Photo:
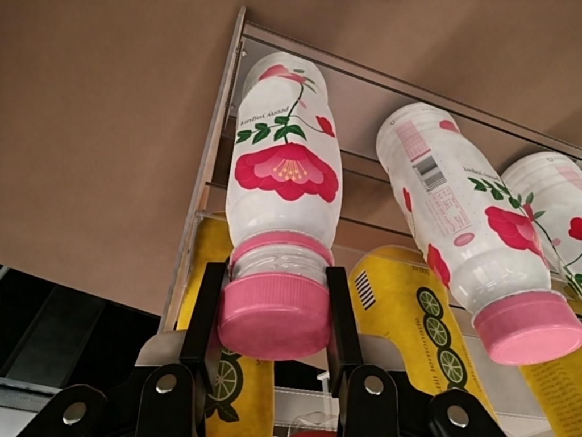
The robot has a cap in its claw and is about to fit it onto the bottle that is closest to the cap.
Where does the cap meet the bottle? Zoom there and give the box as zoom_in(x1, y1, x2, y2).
zoom_in(190, 190, 410, 410)
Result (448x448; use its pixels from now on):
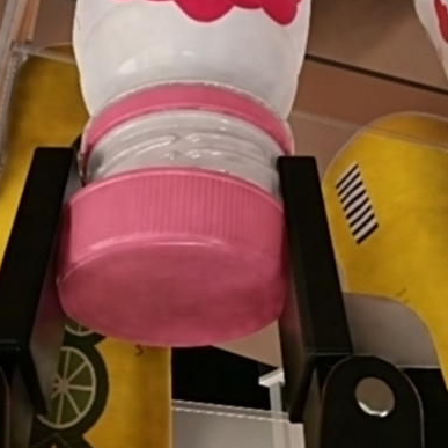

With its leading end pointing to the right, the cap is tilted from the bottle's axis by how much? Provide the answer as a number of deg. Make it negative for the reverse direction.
0

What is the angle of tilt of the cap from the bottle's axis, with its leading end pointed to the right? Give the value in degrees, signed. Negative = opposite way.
0

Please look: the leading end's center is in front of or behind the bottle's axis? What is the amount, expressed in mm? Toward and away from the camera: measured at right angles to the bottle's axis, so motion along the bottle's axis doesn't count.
In front, 0.6 mm

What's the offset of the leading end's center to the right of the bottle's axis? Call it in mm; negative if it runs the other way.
-1.8

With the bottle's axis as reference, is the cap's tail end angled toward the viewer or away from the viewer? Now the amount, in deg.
Away, 1°

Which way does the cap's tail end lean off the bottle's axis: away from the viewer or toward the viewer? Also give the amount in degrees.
Away, 1°

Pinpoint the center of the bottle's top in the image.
[186, 226]

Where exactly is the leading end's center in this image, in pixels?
[175, 235]

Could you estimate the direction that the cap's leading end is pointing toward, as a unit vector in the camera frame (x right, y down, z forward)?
[0.00, -0.70, 0.72]

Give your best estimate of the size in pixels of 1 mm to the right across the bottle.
5.6

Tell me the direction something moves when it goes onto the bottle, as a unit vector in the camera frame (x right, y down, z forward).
[-0.01, -0.68, 0.73]

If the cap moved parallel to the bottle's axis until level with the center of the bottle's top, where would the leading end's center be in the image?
[176, 224]

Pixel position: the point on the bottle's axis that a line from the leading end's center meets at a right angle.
[186, 237]
